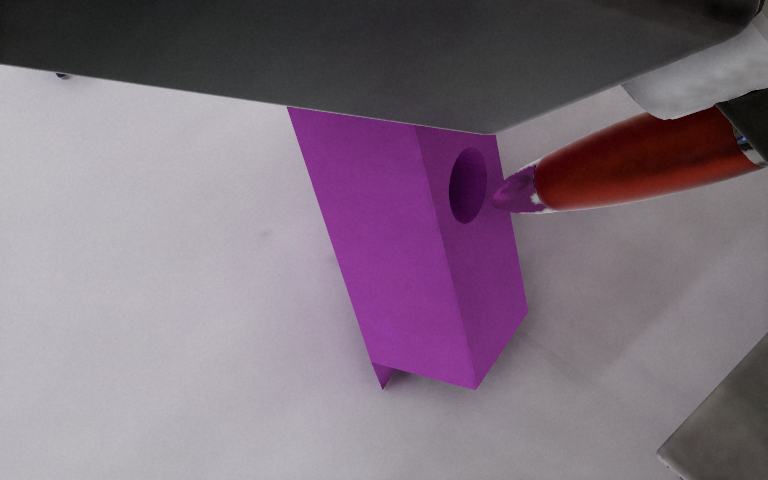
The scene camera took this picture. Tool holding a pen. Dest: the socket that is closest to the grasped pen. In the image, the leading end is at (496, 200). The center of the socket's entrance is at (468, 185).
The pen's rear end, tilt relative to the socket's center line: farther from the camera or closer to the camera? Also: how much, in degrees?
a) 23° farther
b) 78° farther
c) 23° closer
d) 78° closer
c

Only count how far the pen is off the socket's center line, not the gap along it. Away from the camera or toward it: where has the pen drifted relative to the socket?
Away from it

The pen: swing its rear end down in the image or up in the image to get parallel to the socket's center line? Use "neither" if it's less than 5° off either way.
Down

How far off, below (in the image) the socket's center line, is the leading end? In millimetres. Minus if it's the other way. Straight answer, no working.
+2.0
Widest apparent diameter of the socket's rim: 77 px
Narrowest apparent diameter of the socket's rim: 37 px
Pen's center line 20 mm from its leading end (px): (575, 177)
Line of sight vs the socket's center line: 61°
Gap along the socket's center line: 2.9 mm
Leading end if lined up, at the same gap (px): (482, 187)
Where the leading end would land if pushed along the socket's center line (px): (483, 198)
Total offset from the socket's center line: 6.5 mm
